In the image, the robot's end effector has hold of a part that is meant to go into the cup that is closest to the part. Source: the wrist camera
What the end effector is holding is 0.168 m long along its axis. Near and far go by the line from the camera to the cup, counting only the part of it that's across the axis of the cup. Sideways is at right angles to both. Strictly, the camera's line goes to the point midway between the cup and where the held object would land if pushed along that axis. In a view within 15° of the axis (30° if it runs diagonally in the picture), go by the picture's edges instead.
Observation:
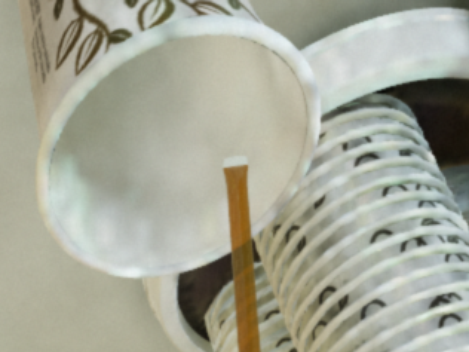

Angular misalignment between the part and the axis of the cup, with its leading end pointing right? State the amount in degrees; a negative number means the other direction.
14

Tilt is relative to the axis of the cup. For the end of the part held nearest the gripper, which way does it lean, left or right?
left
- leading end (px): [234, 156]
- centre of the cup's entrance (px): [181, 174]
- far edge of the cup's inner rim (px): [217, 255]
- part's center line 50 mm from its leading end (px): [244, 299]
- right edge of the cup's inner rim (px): [310, 104]
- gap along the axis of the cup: 3.8 mm
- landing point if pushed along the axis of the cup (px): [230, 146]
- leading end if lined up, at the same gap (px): [184, 183]
